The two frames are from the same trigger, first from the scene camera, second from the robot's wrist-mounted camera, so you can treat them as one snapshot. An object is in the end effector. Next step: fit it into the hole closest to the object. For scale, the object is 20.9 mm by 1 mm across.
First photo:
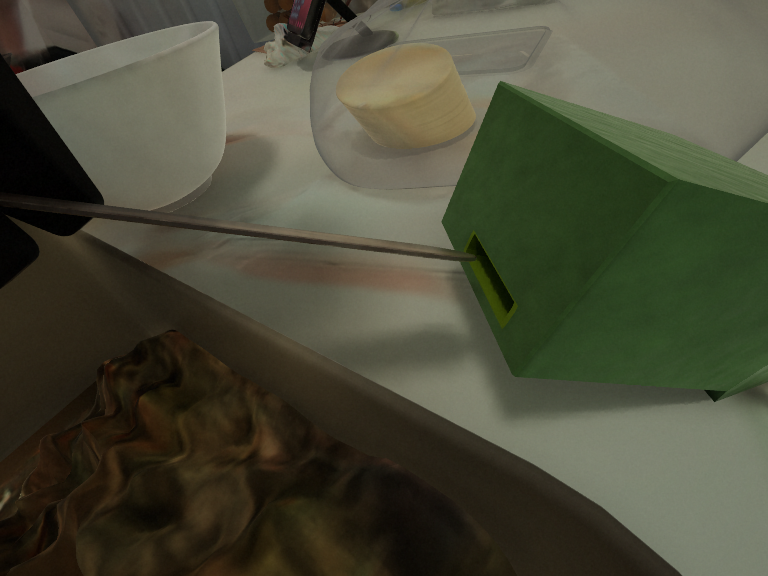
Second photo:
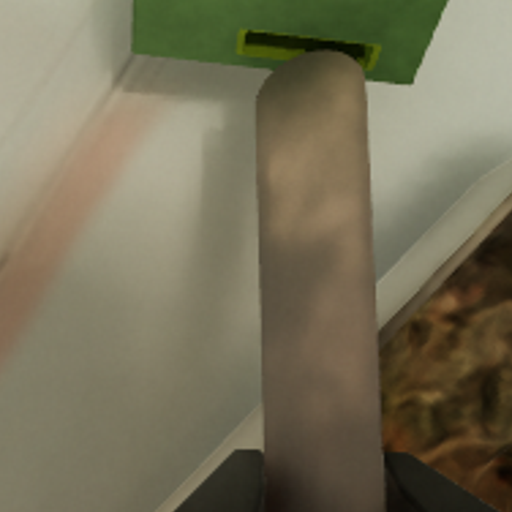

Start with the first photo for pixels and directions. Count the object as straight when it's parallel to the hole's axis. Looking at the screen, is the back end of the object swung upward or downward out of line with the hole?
downward
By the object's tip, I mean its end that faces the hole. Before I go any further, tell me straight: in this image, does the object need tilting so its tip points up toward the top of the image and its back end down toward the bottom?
No
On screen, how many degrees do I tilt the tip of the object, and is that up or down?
2°, down
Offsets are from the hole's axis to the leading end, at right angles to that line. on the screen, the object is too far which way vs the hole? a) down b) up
b
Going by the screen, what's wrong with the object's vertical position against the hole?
It's high
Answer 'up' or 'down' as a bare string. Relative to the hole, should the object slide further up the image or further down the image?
down
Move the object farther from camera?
Yes
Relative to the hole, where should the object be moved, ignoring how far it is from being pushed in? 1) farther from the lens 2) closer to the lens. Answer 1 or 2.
1
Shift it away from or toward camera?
Away
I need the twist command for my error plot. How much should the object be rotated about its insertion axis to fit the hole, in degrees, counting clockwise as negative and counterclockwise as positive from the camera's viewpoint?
-28°
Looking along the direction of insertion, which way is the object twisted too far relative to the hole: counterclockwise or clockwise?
counterclockwise
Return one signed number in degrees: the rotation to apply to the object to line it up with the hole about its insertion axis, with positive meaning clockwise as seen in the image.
28
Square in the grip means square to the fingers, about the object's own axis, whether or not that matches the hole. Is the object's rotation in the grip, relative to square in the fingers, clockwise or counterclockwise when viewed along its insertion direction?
Counterclockwise
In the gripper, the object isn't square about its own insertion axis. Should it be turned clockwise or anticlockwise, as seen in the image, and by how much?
clockwise, 20°
